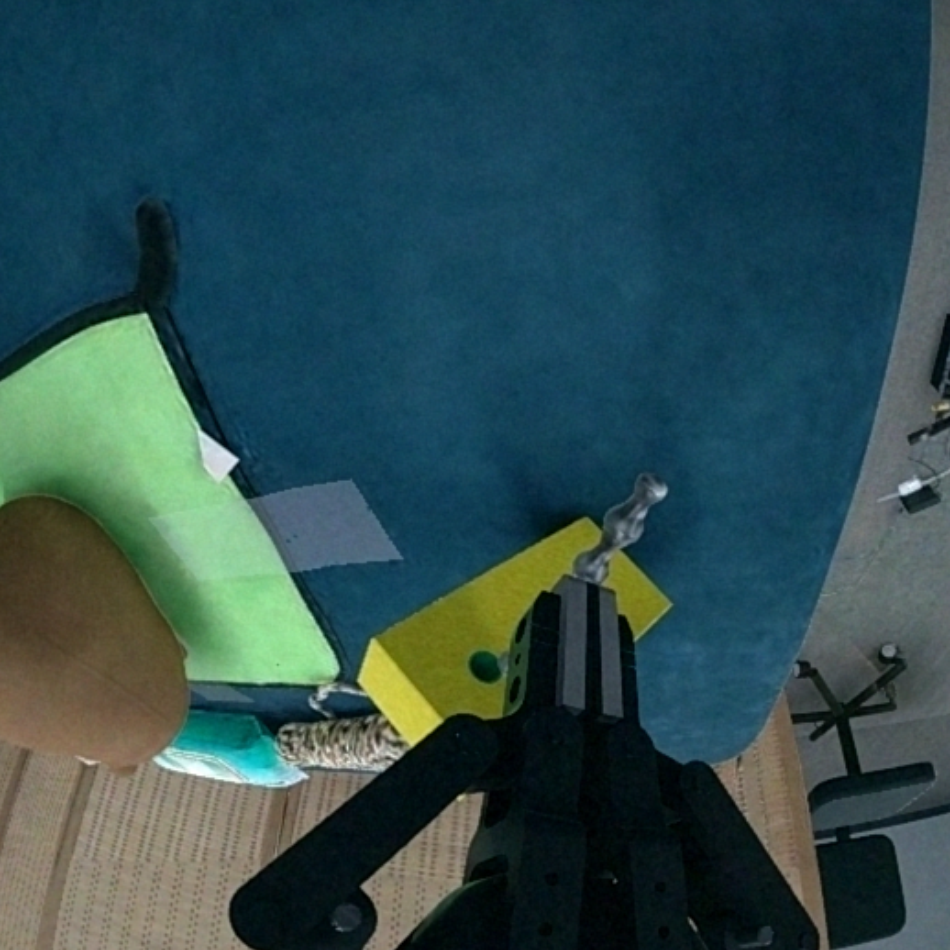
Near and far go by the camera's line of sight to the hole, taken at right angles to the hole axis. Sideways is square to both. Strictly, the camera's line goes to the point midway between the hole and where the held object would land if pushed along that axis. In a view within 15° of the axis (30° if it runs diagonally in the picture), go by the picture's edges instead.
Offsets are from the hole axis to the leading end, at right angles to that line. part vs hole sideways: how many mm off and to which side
6.3 mm, right

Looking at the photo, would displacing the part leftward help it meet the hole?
Yes

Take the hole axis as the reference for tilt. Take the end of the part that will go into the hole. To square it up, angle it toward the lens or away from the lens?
Away from the lens

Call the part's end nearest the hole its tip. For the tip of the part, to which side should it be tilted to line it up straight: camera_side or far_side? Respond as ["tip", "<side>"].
["tip", "far_side"]

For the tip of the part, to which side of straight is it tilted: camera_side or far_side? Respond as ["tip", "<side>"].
["tip", "camera_side"]
